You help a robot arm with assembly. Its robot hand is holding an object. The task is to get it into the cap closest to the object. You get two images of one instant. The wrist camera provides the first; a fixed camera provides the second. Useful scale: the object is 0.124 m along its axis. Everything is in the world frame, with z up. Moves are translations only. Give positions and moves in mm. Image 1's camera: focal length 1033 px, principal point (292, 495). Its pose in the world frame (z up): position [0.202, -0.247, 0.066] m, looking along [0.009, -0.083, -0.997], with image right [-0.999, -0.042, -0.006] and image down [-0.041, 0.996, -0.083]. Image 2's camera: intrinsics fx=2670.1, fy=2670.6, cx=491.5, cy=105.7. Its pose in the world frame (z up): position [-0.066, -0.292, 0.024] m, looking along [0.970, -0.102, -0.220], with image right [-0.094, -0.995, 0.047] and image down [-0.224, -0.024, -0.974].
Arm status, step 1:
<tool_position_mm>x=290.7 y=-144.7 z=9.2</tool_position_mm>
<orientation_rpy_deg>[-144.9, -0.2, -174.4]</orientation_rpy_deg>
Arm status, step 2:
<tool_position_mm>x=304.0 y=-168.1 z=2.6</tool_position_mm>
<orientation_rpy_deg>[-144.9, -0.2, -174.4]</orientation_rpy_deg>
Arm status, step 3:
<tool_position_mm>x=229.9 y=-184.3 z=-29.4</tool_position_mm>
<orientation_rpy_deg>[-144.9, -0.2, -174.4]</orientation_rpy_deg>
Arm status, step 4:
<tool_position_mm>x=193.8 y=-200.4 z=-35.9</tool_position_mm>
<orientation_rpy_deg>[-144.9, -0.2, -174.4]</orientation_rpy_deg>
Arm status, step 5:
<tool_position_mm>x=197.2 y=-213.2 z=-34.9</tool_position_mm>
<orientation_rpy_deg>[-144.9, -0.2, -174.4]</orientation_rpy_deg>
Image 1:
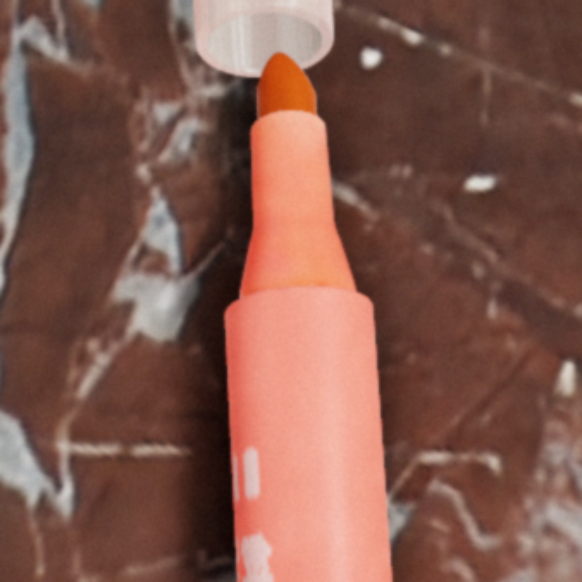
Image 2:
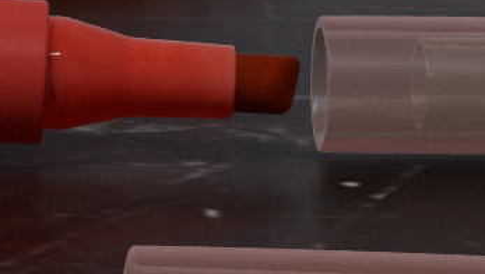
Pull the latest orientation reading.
[-144.9, -0.2, -174.4]
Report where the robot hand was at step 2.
x=304.0 y=-168.1 z=2.6
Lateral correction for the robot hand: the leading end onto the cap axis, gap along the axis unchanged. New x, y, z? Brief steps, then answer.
Now at x=197.2 y=-213.2 z=-34.9
Move by x=1.9 y=0.2 z=-0.2
x: 197.2 + 1.9 = 199.1
y: -213.2 + 0.2 = -213.0
z: -34.9 - 0.2 = -35.1
=> x=199.1 y=-213.0 z=-35.1
